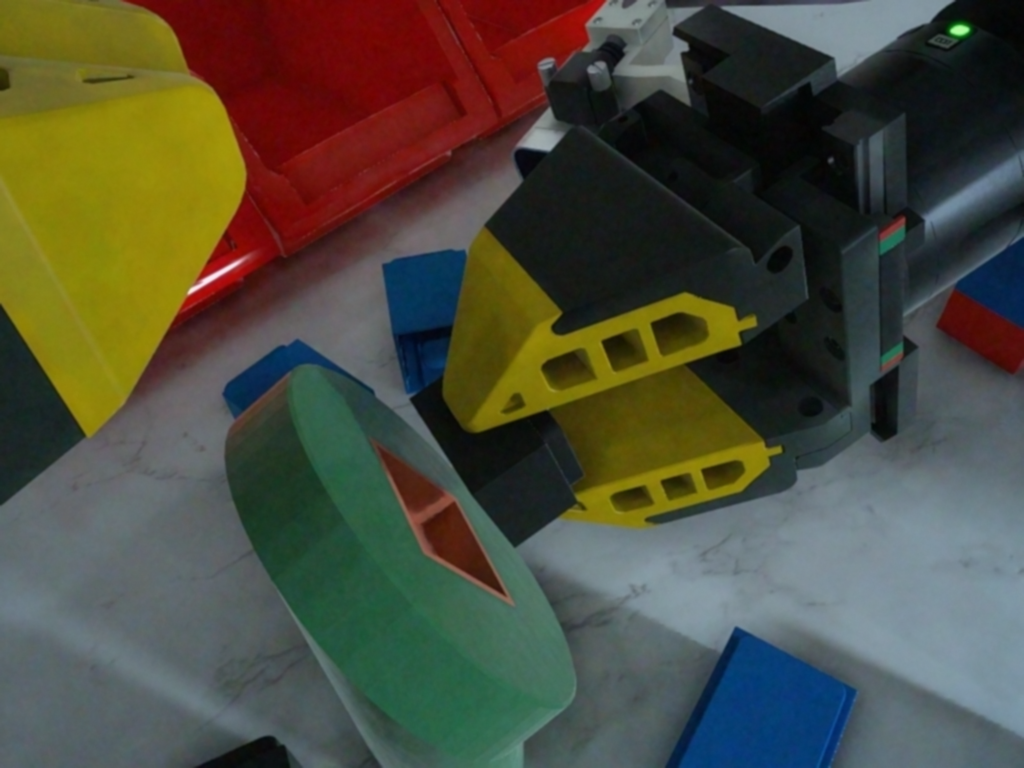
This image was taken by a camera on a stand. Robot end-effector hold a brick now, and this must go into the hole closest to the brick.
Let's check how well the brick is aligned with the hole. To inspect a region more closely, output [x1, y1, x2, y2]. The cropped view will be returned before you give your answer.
[240, 300, 620, 680]
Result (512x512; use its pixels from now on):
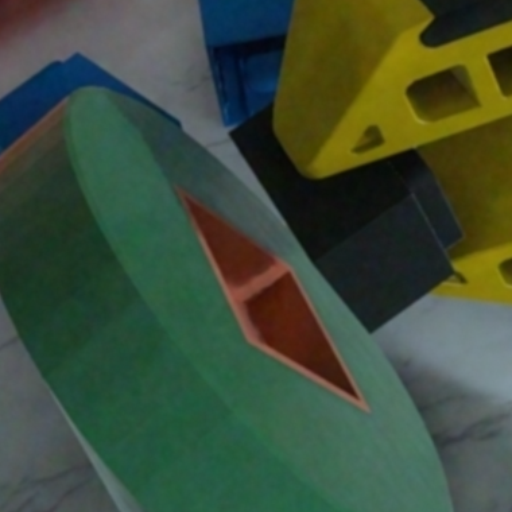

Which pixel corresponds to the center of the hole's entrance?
(272, 298)

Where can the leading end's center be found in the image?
(299, 235)

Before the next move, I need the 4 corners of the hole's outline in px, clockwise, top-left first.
(183, 194), (289, 269), (361, 401), (250, 336)

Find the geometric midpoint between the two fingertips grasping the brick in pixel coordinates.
(311, 221)

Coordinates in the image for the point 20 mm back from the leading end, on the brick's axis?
(393, 170)

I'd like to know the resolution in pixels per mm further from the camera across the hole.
1.5

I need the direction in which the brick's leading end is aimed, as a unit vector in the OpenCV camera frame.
[-0.82, 0.57, -0.07]

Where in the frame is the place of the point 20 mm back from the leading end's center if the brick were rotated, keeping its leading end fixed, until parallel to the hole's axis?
(386, 162)

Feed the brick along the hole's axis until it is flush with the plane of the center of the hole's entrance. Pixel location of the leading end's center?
(253, 274)

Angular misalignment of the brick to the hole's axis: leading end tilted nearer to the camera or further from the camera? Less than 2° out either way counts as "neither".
nearer

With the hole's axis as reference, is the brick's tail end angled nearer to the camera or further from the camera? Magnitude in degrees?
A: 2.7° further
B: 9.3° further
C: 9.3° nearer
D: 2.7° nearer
B

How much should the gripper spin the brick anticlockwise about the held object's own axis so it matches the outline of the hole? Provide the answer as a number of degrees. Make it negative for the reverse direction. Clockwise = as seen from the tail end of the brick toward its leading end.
-7.9

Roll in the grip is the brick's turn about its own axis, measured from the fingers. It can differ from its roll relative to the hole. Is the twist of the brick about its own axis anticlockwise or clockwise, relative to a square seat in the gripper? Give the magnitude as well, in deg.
anticlockwise, 6.8°

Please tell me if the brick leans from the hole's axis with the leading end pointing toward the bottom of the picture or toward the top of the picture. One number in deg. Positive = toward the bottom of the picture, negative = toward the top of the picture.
-5.0

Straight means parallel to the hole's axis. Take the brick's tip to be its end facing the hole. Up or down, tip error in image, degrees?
Up 5.0°
